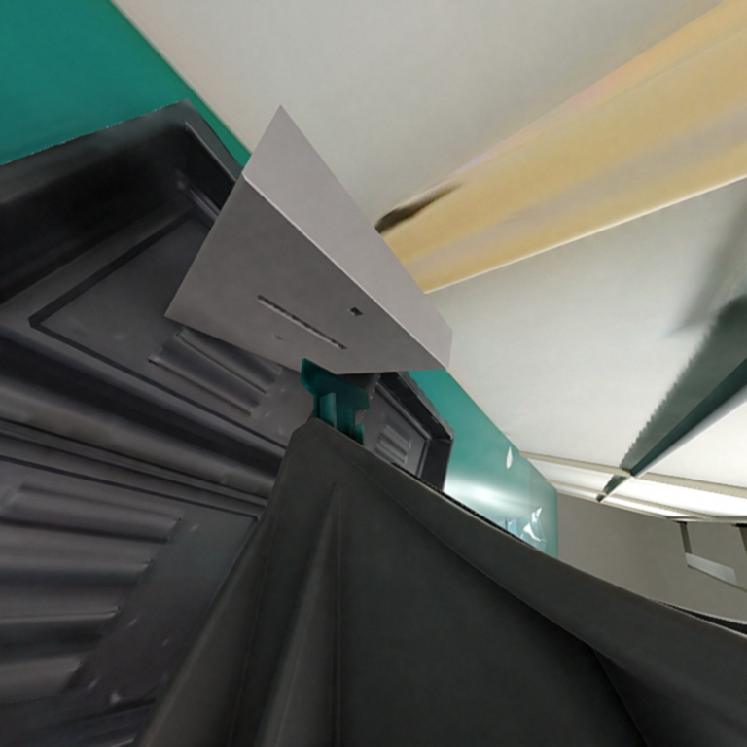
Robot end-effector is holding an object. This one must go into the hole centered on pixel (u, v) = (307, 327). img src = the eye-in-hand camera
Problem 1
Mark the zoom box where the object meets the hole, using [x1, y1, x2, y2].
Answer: [140, 230, 440, 530]
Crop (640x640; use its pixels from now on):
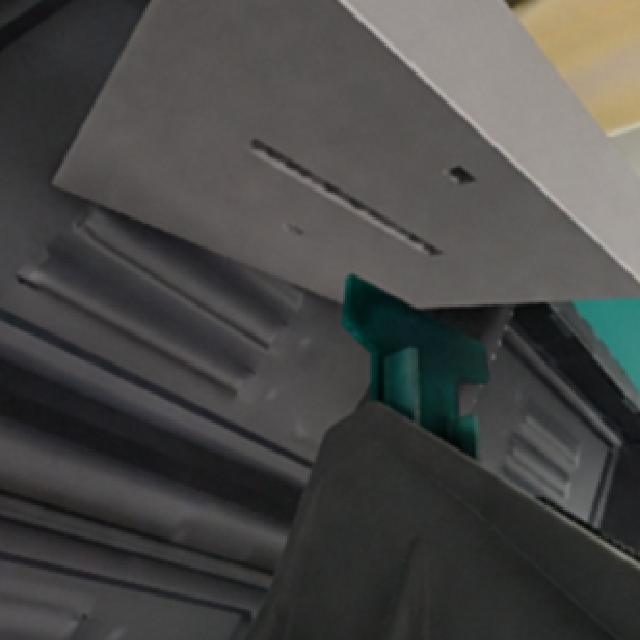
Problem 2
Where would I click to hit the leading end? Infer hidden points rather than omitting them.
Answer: (425, 313)
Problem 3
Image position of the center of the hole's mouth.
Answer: (357, 208)
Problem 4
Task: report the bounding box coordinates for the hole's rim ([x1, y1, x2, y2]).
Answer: [241, 138, 444, 255]
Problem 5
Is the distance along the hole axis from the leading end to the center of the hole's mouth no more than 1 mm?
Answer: no
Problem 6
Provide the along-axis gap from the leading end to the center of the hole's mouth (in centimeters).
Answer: 2.0
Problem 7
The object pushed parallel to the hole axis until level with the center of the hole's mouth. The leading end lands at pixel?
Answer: (445, 240)
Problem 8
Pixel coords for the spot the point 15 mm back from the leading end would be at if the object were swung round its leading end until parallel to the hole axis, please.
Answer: (409, 372)
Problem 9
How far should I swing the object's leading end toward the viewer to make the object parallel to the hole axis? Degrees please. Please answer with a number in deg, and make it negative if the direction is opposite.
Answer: 18.4
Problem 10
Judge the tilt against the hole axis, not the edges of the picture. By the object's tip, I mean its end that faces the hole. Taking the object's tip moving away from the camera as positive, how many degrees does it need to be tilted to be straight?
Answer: -18.4°
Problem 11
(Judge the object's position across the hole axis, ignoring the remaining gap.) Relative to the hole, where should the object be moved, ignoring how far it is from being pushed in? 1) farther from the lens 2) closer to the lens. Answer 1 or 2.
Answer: 2
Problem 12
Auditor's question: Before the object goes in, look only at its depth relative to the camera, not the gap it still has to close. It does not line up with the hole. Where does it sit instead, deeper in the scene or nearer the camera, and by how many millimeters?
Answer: Deeper in the scene, 2 mm
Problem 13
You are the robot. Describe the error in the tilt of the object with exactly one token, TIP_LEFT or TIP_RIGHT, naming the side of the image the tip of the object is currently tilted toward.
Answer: TIP_LEFT
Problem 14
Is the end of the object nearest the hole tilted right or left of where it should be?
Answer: left
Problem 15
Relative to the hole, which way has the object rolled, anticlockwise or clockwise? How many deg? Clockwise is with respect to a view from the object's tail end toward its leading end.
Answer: 4.3 deg clockwise
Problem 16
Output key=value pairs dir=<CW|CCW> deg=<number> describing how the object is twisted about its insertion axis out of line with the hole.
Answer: dir=CW deg=4.3
